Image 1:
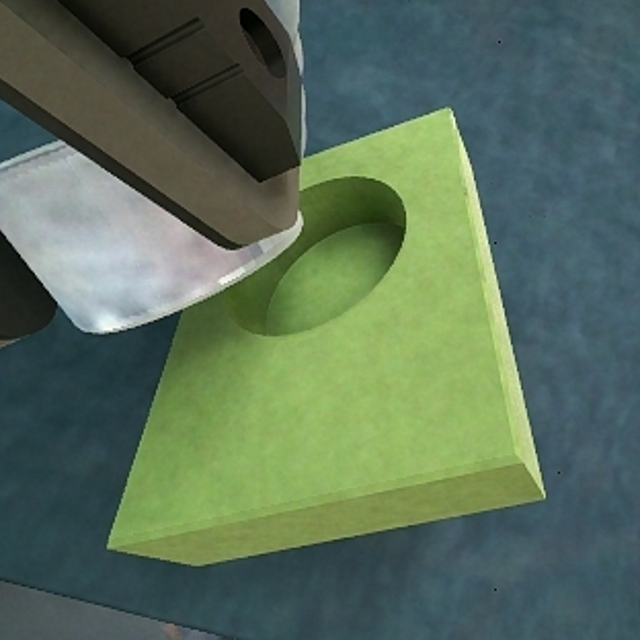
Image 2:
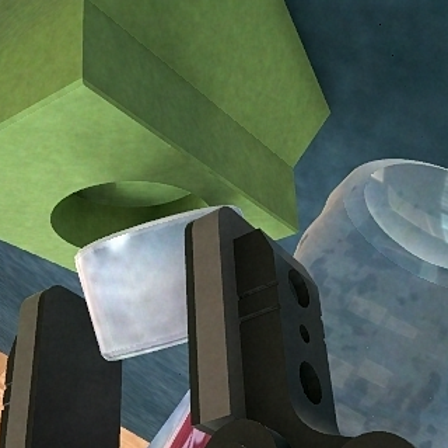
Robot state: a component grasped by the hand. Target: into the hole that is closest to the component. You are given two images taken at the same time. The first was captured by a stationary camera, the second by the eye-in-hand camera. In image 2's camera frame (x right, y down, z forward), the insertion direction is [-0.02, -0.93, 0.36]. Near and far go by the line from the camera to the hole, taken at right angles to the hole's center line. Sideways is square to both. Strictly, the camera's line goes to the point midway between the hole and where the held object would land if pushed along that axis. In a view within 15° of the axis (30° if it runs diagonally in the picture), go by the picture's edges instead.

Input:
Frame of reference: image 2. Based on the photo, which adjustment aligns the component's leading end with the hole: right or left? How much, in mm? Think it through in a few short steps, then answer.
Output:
Leading end at (156, 229), hole at (132, 222)
Gap along the axis ≈ 8.7 mm
Pushed straight in, it lands at (155, 189)
Its miss has a component of 23.8 px right
Scale that way ≈ 4.92 px/mm
Offset = 23.8 / 4.92 = 4.8 mm
Answer: left, 4.8 mm
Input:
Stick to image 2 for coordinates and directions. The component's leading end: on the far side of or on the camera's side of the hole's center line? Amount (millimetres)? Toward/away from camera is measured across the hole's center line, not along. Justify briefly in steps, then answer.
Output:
Image 2: leading end at (156, 229), hole at (132, 222)
Image 1: leading end at (202, 270), hole at (312, 247)
Let g be the gap along the axis, d the offset away from image 2's camera, and s the offset to the right in image 2
s ≈ 4.8 mm
In image 2 it looks 1.4 mm out along the axis: 0.89 g + 0.46 d - 0.01 s = 1.4
In image 1 it looks -14.7 mm across the axis (right is positive): 0.94 d - 0.35 s = -14.7
Solving: g = 8.8 mm, d = -13.9 mm
Answer: camera's side, 13.9 mm
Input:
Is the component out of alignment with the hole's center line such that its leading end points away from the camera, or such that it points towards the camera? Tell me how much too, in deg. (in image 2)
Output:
towards, 20 deg
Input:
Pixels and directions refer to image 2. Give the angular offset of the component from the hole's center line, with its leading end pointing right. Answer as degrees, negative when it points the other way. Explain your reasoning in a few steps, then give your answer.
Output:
Leading end at (156, 229)
20 mm back along its center line: (185, 330)
If it were straight, that would be at (158, 329)
The difference has a component of 28.2 px right
At about 5.37 px/mm, that's 28.2 / 5.37 = 5.3 mm
Its back end leans asin(5.3 / 20) = 15° that way, so its leading end points left
Answer: -15
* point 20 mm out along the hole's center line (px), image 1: (237, 155)
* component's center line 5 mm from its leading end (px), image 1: (184, 241)
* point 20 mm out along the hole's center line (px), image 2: (133, 311)
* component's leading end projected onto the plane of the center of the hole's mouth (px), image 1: (239, 302)
